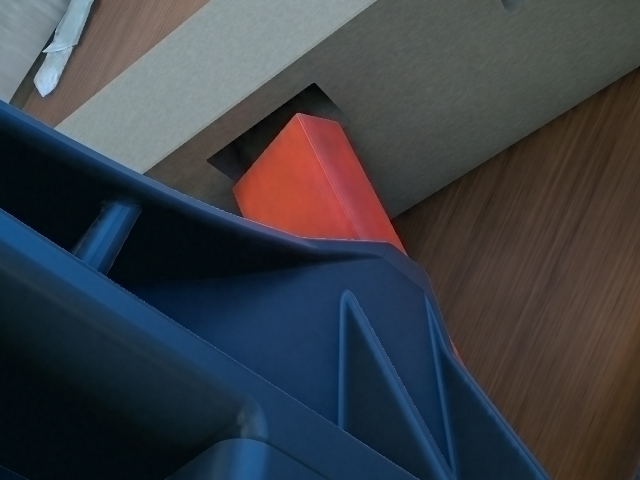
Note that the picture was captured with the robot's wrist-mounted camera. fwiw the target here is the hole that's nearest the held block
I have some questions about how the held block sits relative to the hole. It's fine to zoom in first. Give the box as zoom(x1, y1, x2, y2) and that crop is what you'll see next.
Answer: zoom(140, 0, 380, 240)
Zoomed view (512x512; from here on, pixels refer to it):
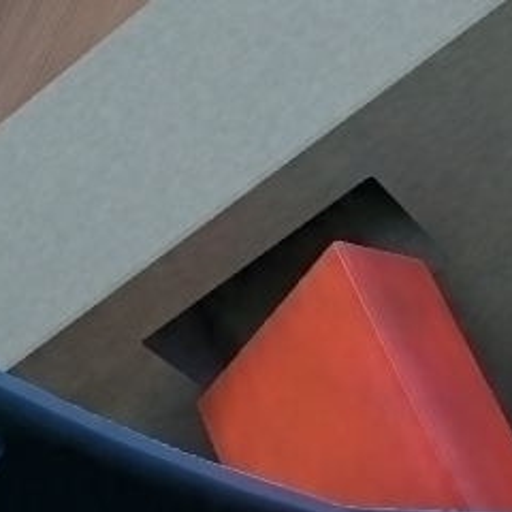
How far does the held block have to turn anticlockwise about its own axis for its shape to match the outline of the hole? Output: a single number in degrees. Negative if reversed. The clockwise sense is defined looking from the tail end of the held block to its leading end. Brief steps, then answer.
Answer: Across its leading end, its midline runs from (239, 407) to (380, 247)
Matched to the hole, that would run from (210, 399) to (408, 260)
So it's rolled about 21° anticlockwise
=> -21
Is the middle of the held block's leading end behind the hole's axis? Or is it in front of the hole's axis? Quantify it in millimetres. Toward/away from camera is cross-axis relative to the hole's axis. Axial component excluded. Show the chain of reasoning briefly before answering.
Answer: Leading end at (306, 331), hole at (297, 300)
Gap along the axis ≈ 5.2 mm
Pushed straight in, it lands at (294, 300)
Its miss has a component of 1.6 px toward the viewer
Scale that way ≈ 6.07 px/mm
Offset = 1.6 / 6.07 = 0.3 mm
=> in front, 0.3 mm
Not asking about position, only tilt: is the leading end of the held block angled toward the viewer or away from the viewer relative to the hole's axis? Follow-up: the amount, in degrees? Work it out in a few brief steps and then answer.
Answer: Leading end at (306, 331)
20 mm back along its center line: (372, 476)
If it were straight, that would be at (355, 467)
The difference has a component of 17.4 px away from the viewer
At about 5.55 px/mm, that's 17.4 / 5.55 = 3.1 mm
Its tail end leans asin(3.1 / 20) = 9° that way, so its leading end points toward the viewer
=> toward, 9°
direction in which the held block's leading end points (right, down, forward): [-0.38, -0.83, 0.42]
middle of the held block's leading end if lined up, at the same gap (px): (309, 332)
